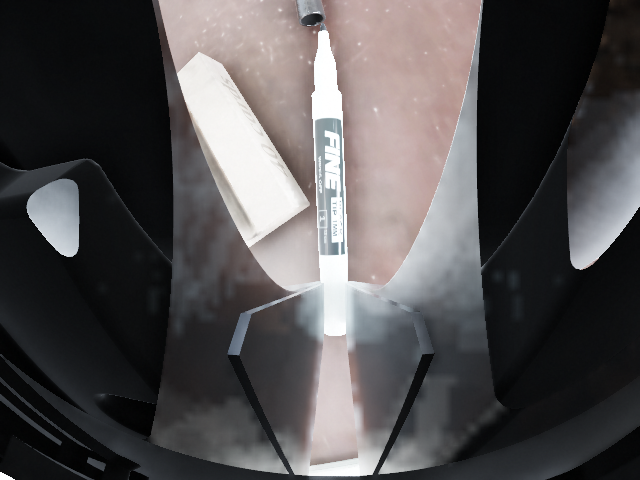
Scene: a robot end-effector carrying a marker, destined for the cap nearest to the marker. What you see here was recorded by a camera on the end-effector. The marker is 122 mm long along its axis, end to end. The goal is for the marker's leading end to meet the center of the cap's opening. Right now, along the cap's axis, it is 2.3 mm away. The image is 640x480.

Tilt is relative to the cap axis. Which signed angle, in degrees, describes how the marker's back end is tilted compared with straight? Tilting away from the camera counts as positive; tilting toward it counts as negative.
-4°

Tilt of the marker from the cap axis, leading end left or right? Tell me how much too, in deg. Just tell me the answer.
7° right

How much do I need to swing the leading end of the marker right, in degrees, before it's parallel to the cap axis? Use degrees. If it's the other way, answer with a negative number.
-7
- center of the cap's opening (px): (312, 20)
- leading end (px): (322, 22)
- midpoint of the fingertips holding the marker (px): (333, 292)
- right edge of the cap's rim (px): (323, 17)
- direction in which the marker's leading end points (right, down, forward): [-0.04, -1.00, -0.05]
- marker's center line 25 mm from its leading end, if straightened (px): (334, 75)
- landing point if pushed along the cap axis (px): (321, 18)
